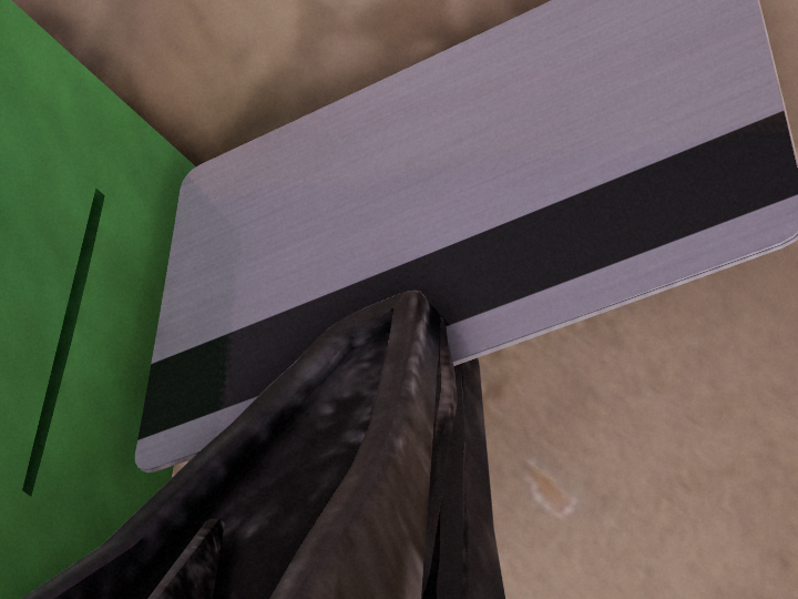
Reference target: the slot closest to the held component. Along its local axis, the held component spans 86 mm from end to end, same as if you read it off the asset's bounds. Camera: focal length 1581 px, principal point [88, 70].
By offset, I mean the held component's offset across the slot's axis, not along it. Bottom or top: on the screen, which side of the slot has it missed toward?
bottom
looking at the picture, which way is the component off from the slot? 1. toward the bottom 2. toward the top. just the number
1
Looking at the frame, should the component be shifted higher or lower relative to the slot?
Higher
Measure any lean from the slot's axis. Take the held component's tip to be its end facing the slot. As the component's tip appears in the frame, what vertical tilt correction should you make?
Tip tilted down
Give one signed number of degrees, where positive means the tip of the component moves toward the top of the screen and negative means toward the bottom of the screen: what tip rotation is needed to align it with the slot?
-2
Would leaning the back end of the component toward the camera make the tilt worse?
No
